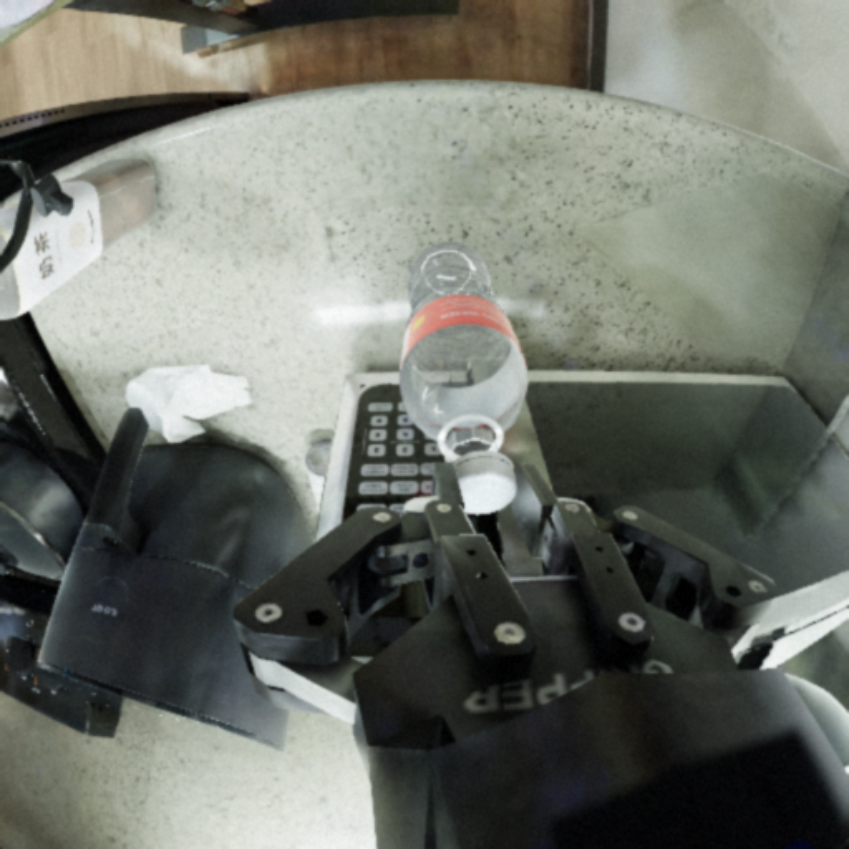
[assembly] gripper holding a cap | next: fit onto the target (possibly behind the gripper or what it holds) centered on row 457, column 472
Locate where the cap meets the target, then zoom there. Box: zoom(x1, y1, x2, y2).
zoom(390, 350, 560, 520)
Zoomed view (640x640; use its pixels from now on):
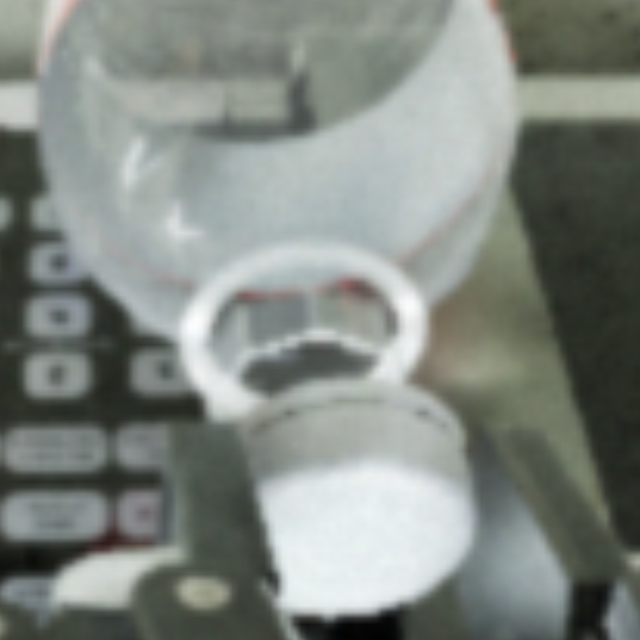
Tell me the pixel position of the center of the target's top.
(309, 404)
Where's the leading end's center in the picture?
(339, 462)
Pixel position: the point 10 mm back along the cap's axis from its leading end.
(349, 533)
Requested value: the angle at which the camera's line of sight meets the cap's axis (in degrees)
50.0°
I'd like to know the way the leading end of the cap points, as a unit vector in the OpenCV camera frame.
[-0.02, -0.68, 0.73]
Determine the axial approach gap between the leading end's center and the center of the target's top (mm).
7 mm
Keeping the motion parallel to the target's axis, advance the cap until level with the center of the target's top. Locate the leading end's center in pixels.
(333, 418)
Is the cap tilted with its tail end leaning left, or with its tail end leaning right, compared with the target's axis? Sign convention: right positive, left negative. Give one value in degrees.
+0.1
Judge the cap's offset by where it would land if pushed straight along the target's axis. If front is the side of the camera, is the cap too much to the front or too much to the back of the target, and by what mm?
Too much to the back, 3 mm.
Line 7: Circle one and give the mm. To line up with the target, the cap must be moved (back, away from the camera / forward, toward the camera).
Forward, toward the camera, 3 mm
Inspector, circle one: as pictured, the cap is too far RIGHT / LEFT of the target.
Right
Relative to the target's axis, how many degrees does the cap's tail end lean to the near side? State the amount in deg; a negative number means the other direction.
-0.6
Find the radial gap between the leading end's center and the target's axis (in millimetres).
4 mm
